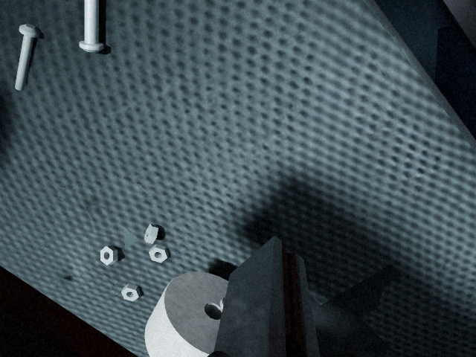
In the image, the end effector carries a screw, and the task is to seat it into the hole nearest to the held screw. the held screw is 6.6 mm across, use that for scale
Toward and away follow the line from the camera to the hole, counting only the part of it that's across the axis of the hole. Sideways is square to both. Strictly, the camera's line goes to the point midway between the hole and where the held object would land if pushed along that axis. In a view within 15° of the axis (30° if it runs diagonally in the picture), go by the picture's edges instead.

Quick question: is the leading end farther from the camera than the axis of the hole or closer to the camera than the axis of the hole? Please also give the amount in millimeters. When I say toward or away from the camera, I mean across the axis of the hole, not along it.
Farther, 3 mm
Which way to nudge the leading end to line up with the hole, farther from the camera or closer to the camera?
Closer
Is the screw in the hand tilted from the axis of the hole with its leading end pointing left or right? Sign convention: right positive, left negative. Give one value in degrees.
-16
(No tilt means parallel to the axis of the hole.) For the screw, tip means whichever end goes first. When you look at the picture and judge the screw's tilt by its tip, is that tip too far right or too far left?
The tip is too far left.
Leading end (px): (224,308)
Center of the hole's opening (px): (213,311)
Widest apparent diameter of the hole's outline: 21 px
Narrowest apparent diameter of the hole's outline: 14 px
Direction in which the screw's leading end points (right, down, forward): [-0.67, 0.63, 0.39]
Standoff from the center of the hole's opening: 1 mm
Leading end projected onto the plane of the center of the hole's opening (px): (222,310)
